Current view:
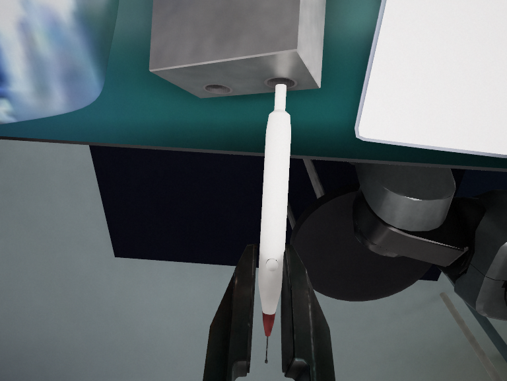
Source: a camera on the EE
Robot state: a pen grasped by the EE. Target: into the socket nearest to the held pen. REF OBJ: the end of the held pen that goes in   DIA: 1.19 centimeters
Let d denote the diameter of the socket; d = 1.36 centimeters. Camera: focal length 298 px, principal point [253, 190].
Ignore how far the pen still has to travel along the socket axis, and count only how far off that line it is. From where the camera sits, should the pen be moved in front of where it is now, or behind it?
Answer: behind
